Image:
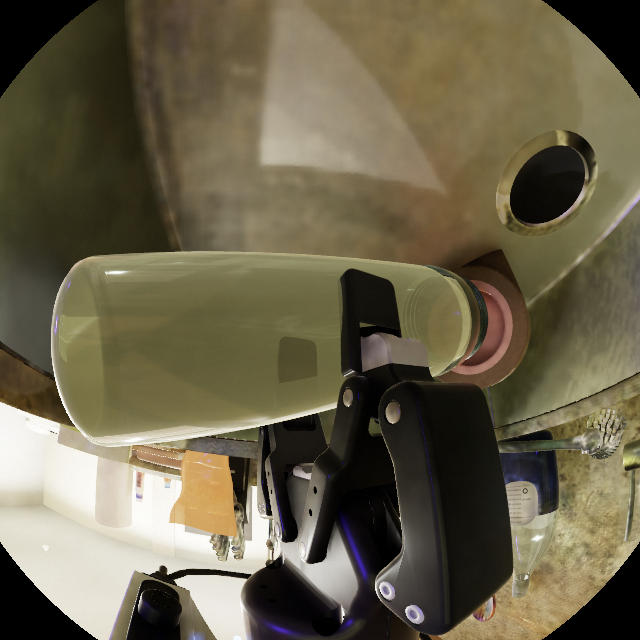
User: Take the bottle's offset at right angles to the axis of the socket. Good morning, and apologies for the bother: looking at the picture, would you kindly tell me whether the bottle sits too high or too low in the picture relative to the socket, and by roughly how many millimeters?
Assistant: Too high, by 2 mm
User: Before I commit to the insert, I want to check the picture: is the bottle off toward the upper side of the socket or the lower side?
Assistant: It's off toward the upper side in the picture.
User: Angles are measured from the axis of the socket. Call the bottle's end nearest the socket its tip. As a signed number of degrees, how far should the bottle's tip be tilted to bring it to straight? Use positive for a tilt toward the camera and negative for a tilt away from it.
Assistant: -5°
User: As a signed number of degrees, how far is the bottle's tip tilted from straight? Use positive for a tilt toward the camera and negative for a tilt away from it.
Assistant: +5°
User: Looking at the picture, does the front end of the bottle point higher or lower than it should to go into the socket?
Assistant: higher
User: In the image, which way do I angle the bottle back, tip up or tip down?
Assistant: Tip down
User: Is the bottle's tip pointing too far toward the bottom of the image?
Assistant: No
